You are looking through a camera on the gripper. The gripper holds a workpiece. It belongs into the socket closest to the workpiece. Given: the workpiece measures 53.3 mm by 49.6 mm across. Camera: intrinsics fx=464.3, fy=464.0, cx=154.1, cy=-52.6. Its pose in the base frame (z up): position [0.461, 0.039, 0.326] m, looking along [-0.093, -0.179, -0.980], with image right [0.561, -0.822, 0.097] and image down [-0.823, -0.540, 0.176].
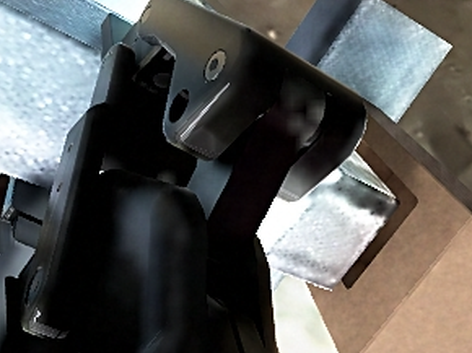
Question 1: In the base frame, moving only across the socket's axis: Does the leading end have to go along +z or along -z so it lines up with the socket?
-z

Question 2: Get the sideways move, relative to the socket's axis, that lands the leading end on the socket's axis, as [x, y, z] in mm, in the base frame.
[3.3, 0.0, -3.4]

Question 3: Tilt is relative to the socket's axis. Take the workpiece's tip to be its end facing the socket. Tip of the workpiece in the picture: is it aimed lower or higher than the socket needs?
higher

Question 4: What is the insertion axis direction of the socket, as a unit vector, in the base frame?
[0.00, -1.00, 0.00]

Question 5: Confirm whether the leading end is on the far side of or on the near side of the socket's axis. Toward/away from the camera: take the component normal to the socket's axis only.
near side

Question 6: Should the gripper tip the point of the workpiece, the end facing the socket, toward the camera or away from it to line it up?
Toward the camera

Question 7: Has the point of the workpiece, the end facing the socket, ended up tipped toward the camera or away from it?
Away from it

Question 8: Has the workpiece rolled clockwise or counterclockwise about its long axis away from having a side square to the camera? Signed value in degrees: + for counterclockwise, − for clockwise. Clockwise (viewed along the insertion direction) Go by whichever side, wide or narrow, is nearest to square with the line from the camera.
-26.6

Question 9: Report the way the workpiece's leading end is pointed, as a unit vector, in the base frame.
[0.01, -0.98, -0.18]

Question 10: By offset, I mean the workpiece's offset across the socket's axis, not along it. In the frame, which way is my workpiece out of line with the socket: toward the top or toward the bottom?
bottom
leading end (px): (332, 204)
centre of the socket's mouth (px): (354, 206)
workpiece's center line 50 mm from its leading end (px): (259, 170)
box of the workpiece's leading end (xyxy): [276, 129, 402, 292]
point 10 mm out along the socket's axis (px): (339, 198)
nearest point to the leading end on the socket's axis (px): (333, 194)
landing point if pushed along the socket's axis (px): (354, 216)
